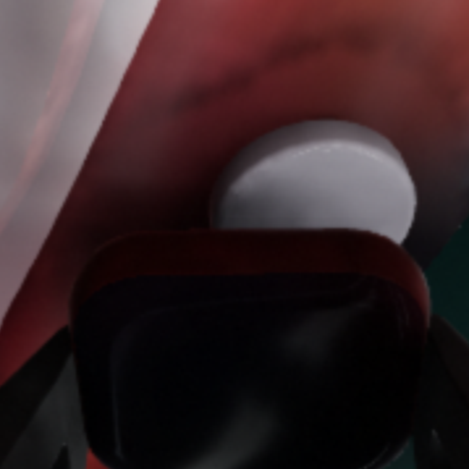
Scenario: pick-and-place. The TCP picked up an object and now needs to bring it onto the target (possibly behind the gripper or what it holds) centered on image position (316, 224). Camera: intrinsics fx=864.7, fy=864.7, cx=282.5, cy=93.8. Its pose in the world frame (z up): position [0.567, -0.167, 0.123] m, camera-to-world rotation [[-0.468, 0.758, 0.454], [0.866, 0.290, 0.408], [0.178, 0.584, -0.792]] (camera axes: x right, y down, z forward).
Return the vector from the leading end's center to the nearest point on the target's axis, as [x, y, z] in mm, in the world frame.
[-9.8, 7.9, 0.0]

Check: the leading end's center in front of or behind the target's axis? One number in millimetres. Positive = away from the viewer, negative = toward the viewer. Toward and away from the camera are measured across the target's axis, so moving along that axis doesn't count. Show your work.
Leading end at [250, 326], target at [316, 224]
Gap along the axis ≈ 12.2 mm
Pushed straight on, it lands at [237, 259]
Its miss has a component of 14.2 px away from the viewer
Scale that way ≈ 4.82 px/mm
Offset = 14.2 / 4.82 = 2.9 mm
Answer: 2.9

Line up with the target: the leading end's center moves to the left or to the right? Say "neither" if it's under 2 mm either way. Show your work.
Leading end at [250, 326], target at [316, 224]
Gap along the axis ≈ 12.2 mm
Pushed straight on, it lands at [237, 259]
Its miss has a component of 85.1 px to the left
Scale that way ≈ 6.97 px/mm
Offset = 85.1 / 6.97 = 12.2 mm
Answer: right

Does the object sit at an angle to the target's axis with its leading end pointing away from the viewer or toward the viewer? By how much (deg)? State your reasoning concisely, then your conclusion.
If it were straight, the object would be seen about 52° from end-on
It's seen about 46° from end-on
Its back end leans 52 - 46 = 6° toward the viewer, so its leading end points away from the viewer
Answer: 6 degrees away

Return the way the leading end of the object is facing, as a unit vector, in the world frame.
[0.01, 0.17, -0.99]

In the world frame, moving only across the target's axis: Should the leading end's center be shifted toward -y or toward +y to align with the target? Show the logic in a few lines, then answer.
Move to the right ≈ 12.2 mm, along [-0.61, 0.79, 0.00]
Move away from the viewer ≈ -3.0 mm, along [0.79, 0.61, 0.00]
y: 12.2 × 0.79 + -3.0 × 0.61 = 7.8 mm
Answer: +y

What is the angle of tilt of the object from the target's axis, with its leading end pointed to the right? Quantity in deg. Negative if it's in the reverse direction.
7

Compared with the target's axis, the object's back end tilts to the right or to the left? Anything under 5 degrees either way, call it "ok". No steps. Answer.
left

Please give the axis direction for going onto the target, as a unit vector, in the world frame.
[0.00, 0.00, -1.00]

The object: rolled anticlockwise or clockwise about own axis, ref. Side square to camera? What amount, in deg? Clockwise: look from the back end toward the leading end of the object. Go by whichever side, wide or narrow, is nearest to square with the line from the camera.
0 degrees

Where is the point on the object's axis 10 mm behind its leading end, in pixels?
[250, 386]

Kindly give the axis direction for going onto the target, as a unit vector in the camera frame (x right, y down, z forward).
[-0.18, -0.58, 0.79]

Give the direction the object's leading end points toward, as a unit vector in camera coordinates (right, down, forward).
[-0.04, -0.52, 0.86]

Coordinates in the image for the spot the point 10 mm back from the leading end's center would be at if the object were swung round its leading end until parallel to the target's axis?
[262, 390]

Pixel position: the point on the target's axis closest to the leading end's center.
[336, 289]
